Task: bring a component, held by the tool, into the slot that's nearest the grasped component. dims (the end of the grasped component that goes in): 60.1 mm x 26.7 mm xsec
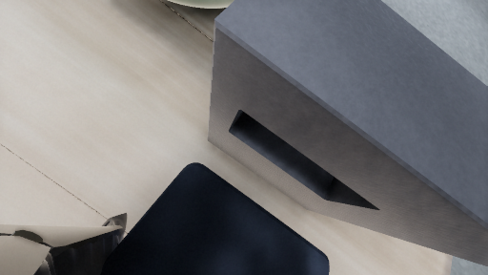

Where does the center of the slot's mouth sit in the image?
[291, 164]
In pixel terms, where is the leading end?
[254, 202]
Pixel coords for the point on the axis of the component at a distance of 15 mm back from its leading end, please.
[232, 239]
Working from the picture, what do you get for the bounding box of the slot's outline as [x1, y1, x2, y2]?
[228, 108, 381, 210]
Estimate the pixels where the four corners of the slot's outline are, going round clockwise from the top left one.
[239, 108], [381, 210], [325, 200], [228, 131]
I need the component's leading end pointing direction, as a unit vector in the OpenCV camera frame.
[0.56, -0.78, 0.29]
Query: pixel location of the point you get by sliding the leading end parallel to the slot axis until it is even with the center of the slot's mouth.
[280, 157]
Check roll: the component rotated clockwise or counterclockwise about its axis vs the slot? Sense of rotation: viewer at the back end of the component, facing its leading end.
Clockwise
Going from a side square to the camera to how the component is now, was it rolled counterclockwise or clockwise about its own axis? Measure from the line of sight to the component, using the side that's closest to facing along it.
Clockwise
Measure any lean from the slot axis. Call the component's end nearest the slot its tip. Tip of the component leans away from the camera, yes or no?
No
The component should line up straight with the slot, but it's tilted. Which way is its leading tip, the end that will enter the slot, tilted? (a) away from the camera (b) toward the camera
b
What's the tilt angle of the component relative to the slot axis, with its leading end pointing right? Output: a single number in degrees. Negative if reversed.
+2
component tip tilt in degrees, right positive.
2
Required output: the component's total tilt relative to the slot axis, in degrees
3°
